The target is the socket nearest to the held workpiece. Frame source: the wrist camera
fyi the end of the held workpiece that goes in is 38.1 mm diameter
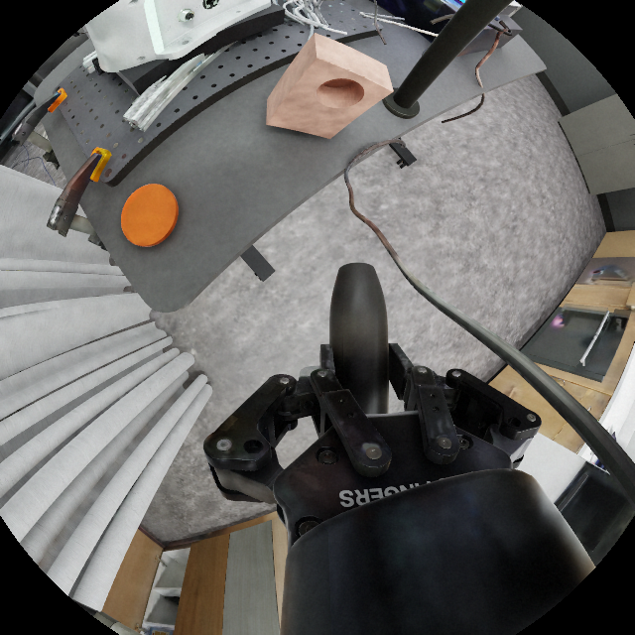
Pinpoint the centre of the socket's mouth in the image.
x=340, y=94
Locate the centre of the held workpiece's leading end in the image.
x=356, y=267
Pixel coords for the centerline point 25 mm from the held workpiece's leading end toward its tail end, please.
x=357, y=302
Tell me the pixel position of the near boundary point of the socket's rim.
x=337, y=78
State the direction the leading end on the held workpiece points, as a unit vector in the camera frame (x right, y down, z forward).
[0.01, -0.99, 0.17]
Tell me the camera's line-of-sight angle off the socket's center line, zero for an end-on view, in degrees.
47.2°
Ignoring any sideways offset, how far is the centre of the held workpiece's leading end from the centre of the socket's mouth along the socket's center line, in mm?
153.0 mm
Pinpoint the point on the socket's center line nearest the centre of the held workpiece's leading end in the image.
x=355, y=267
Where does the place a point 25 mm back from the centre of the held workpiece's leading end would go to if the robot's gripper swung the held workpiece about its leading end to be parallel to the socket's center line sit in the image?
x=358, y=303
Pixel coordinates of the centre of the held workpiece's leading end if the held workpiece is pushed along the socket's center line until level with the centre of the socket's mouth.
x=341, y=95
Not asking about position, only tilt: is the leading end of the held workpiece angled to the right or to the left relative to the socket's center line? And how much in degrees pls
right, 0.6°
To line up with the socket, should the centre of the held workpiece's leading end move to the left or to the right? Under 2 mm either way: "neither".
neither
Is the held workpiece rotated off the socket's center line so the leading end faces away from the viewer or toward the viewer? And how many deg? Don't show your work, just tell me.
away, 16.5°
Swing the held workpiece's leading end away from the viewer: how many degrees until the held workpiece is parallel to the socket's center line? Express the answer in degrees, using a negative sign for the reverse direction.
-16.5
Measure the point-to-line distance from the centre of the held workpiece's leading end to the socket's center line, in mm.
2.0 mm
